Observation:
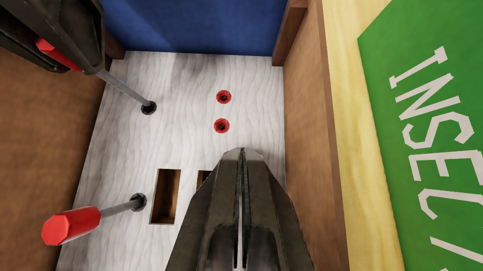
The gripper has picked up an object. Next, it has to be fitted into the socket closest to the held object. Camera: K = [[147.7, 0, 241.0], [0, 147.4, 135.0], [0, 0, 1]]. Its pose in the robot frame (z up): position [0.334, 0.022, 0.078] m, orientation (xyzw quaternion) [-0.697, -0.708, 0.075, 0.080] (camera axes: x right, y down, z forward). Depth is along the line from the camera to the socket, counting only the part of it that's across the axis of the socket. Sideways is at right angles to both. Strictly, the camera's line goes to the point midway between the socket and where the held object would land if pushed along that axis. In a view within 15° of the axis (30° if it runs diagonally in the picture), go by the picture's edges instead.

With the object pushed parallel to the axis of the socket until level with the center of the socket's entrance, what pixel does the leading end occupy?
[150, 105]
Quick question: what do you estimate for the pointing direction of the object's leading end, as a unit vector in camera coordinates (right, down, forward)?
[-0.01, 0.20, 0.98]
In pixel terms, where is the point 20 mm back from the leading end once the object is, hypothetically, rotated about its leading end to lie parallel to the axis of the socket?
[125, 88]
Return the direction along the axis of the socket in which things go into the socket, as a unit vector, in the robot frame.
[0.00, 0.00, -1.00]
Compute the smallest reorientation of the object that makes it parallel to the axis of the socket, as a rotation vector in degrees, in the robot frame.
[0, -1, 0]
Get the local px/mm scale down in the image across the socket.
1.6
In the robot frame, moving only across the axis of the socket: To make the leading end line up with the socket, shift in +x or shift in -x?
+x
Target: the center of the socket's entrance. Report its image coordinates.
[148, 107]
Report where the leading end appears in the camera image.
[149, 104]
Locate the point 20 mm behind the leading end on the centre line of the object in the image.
[125, 89]
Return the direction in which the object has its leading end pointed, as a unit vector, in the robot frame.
[-0.02, 0.00, -1.00]
